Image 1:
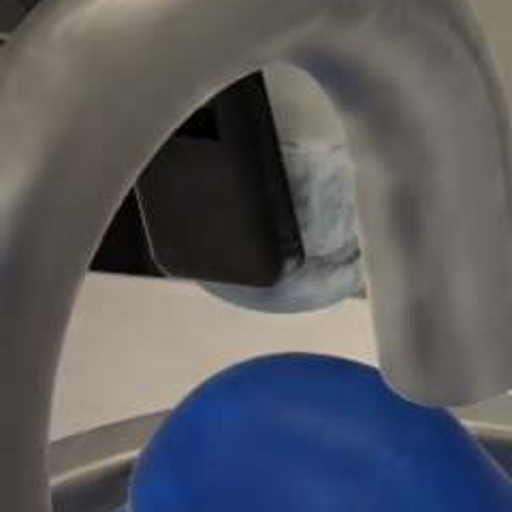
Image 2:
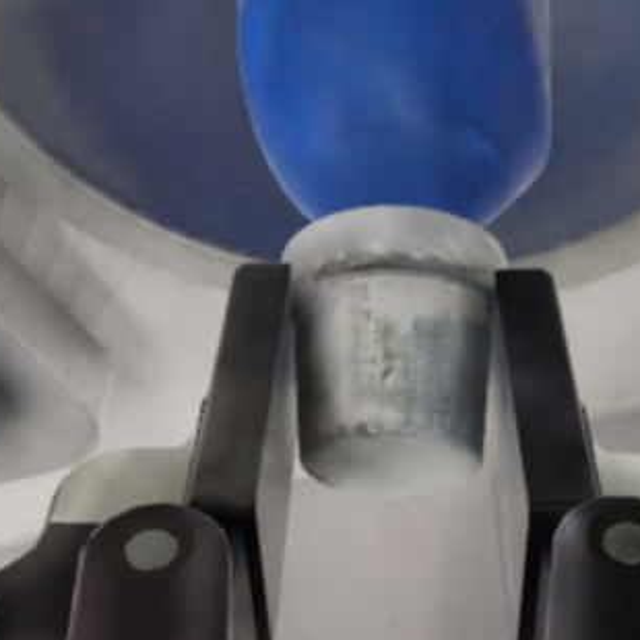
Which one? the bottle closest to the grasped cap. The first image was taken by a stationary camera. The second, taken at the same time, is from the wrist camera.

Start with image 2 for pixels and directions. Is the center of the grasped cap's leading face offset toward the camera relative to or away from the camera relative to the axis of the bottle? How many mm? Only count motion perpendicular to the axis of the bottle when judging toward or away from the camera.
toward, 2.8 mm
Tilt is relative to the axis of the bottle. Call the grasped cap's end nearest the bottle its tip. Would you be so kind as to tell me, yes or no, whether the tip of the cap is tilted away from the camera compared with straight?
No
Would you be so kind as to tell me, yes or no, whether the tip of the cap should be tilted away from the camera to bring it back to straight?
Yes
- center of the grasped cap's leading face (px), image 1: [274, 254]
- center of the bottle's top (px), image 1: [295, 376]
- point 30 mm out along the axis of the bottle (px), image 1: [279, 178]
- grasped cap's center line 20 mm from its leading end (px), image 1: [289, 131]
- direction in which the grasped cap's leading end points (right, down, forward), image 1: [-0.14, 0.80, 0.58]
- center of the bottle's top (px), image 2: [390, 178]
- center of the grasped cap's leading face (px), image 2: [394, 265]
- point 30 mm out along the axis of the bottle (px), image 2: [383, 368]
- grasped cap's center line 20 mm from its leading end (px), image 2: [391, 429]
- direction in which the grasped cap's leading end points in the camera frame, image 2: [0.02, -0.88, 0.47]
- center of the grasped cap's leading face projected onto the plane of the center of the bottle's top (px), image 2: [397, 161]
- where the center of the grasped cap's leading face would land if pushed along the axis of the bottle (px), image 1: [283, 367]
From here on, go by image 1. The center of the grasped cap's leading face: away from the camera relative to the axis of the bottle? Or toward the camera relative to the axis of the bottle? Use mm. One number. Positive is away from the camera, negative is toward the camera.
2.5
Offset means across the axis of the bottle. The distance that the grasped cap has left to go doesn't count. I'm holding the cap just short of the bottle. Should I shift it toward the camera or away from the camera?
I should shift it toward the camera.
